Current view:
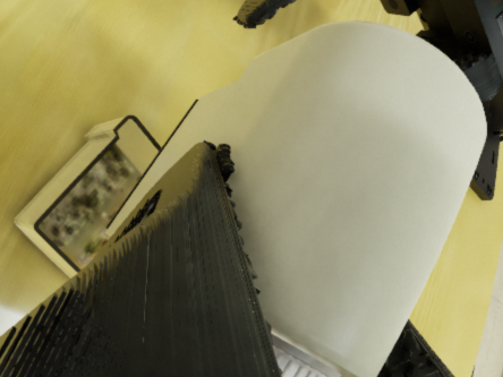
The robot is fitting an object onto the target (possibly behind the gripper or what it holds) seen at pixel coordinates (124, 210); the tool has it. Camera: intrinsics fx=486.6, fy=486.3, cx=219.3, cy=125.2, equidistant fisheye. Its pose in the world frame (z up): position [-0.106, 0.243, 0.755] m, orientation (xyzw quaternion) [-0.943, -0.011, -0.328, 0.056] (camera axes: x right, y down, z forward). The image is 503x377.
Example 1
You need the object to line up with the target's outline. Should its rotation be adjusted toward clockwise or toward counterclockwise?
It should be adjusted toward clockwise.
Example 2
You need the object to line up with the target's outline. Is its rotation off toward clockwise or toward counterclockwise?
It's off toward counterclockwise.
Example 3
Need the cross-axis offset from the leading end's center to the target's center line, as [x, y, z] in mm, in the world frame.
[-9.0, -1.7, 0.0]
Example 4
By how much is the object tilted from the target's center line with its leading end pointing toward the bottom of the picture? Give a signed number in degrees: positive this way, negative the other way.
-1
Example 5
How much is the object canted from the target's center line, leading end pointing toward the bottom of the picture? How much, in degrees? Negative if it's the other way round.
-1
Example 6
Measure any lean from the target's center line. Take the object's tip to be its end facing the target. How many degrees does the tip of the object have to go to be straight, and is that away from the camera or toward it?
13°, toward the camera
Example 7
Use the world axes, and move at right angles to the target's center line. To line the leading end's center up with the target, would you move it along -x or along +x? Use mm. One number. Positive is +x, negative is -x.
-9
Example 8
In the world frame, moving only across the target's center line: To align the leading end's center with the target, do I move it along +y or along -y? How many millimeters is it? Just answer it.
-y, 2 mm
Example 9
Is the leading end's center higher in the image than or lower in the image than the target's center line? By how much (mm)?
higher, 3 mm
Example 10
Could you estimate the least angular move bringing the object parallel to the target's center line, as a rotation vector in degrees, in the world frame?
[0, 13, 0]
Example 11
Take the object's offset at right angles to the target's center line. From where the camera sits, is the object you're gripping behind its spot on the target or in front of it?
Behind
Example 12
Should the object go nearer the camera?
Yes
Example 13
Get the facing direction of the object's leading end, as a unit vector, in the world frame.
[0.23, -0.01, -0.97]
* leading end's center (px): (214, 209)
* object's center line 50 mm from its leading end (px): (312, 218)
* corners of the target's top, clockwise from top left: (132, 109), (205, 199), (118, 310), (25, 221)
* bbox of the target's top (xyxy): [25, 109, 205, 310]
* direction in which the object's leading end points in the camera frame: [-0.42, 0.12, 0.90]
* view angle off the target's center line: 27 degrees
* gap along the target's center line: 42 mm
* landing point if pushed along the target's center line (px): (145, 205)
